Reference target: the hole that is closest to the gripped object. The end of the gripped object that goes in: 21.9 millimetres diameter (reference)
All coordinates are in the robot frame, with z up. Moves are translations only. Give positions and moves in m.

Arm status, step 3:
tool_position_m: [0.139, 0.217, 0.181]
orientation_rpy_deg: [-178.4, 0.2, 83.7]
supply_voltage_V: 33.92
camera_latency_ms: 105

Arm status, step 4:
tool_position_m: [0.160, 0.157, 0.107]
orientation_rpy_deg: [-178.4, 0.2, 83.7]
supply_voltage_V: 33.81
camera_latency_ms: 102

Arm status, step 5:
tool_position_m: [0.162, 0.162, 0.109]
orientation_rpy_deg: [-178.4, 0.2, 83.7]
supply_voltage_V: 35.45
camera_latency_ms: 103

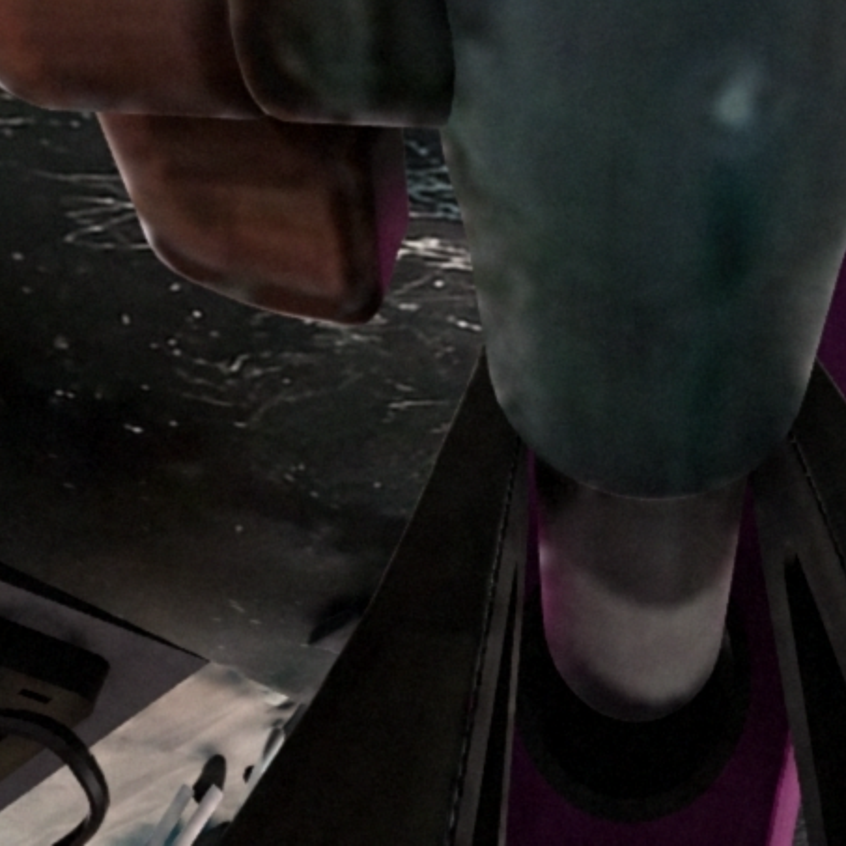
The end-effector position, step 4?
[0.160, 0.157, 0.107]

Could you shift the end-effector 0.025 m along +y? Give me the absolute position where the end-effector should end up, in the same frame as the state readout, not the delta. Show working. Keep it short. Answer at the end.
Now at [0.162, 0.162, 0.109]
Move by [0.000, 0.025, 0.000]
x: 0.162 + 0.000 = 0.162
y: 0.162 + 0.025 = 0.187
z: 0.109 + 0.000 = 0.109
So: [0.162, 0.187, 0.109]
